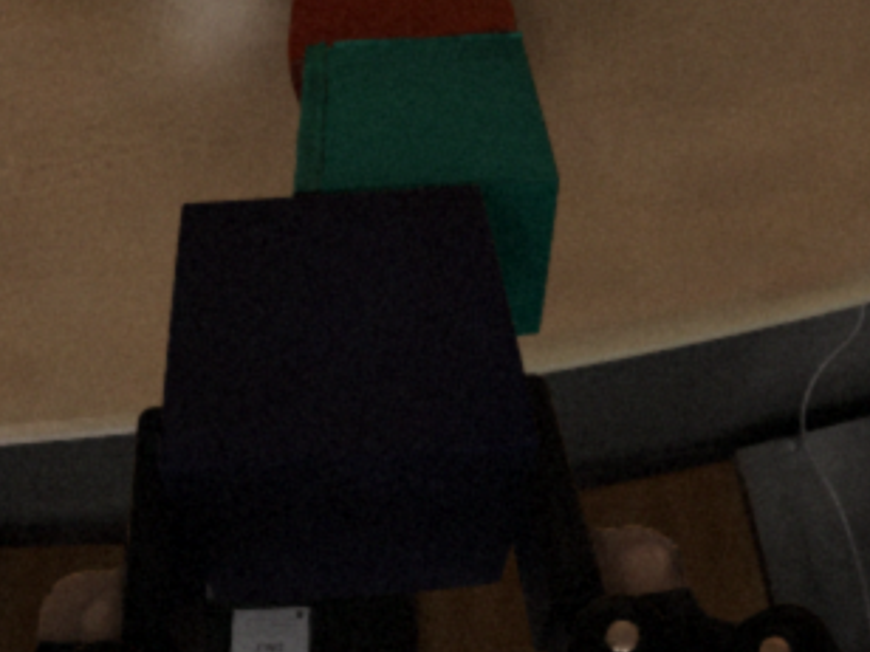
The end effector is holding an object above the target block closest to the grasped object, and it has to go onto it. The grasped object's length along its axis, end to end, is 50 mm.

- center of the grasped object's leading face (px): (336, 290)
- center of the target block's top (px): (428, 272)
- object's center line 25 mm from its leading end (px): (344, 404)
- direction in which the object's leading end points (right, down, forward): [-0.07, -0.67, 0.74]
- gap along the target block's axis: 4.0 mm
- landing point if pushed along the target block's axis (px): (337, 274)

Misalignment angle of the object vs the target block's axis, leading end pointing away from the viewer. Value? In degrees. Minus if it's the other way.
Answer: 1

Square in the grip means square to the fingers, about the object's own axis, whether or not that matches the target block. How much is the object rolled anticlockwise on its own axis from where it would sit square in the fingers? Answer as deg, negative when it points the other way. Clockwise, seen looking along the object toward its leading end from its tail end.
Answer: -2

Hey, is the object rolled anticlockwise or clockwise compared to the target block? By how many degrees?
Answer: 3° clockwise

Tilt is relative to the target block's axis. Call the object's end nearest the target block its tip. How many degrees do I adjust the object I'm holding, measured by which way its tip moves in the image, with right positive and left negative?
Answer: 3°

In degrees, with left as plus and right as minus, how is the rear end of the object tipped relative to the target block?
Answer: -3°

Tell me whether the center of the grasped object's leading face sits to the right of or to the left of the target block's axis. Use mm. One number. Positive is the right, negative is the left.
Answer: -17.0

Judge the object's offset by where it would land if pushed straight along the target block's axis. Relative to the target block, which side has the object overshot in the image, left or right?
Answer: Left
